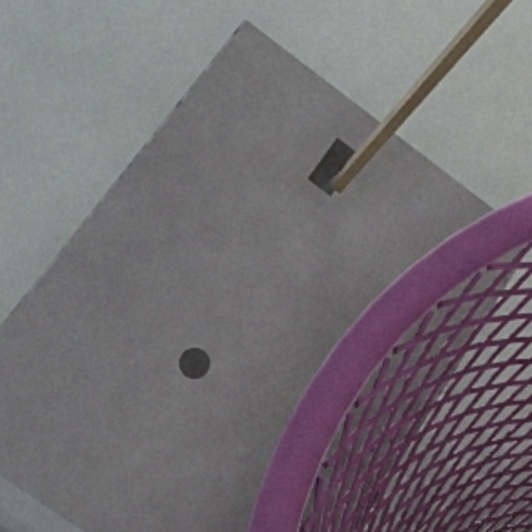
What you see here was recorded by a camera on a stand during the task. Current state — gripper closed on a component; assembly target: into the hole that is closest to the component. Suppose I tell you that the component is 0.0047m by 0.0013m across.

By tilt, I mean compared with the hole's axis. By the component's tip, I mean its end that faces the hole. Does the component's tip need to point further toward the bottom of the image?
No

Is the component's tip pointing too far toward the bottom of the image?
Yes

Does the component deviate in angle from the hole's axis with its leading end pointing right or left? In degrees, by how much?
1.0° left

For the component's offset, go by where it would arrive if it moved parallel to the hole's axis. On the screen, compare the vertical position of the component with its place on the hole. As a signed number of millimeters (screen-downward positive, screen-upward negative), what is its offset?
+3 mm

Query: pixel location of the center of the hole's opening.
(333, 166)

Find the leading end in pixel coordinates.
(340, 181)

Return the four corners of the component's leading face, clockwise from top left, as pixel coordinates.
(344, 164), (353, 170), (336, 197), (327, 192)

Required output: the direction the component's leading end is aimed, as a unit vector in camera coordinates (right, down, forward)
[-0.40, 0.36, 0.84]

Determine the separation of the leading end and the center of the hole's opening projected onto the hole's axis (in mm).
2

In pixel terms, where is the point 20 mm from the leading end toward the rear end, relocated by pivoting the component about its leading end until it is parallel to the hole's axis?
(392, 137)

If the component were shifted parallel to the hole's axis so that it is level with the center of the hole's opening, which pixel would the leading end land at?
(334, 185)

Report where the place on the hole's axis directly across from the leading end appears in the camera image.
(339, 161)
